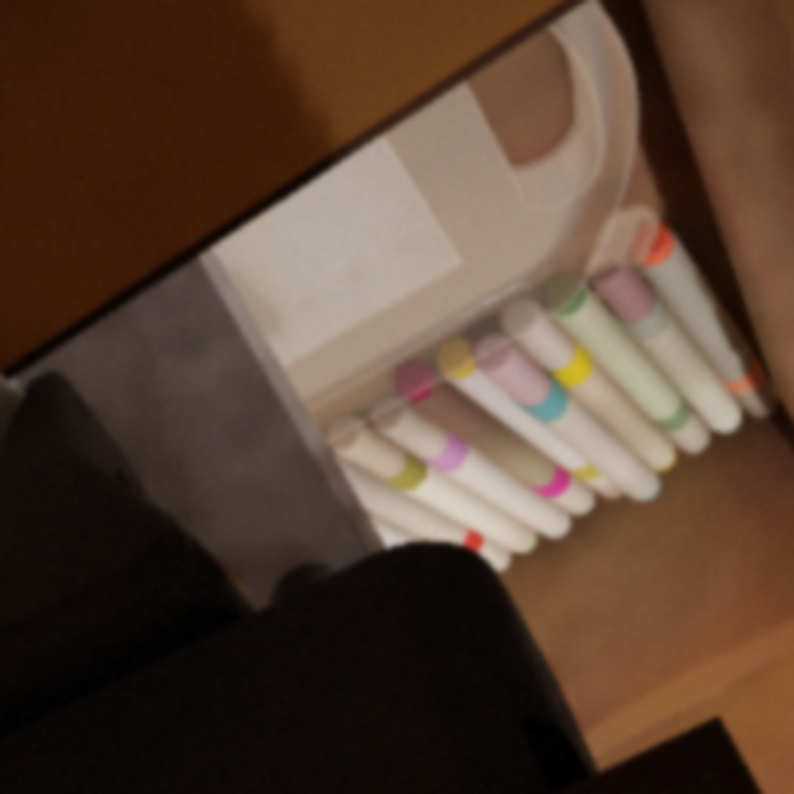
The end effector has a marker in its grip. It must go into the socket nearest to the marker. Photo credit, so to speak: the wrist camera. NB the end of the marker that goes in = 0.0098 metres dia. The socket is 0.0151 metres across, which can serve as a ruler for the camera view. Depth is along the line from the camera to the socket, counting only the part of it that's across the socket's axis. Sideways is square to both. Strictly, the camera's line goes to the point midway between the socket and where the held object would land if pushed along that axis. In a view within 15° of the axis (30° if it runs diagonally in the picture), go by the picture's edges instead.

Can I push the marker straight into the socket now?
Not yet. Tilt the marker's back end 4° toward the bottom of the picture, pivoting on its leading end. Shift the marker 5.9 mm toward the top of the picture and 4.6 mm toward the viewer. Then guide it straight in.
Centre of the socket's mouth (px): (312, 609)
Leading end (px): (216, 601)
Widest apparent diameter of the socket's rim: 97 px
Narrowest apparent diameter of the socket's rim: 87 px
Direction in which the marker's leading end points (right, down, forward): [0.29, 0.31, 0.91]
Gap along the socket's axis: 20.1 mm
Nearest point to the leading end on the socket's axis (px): (261, 579)
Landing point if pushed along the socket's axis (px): (271, 629)
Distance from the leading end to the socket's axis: 7.4 mm
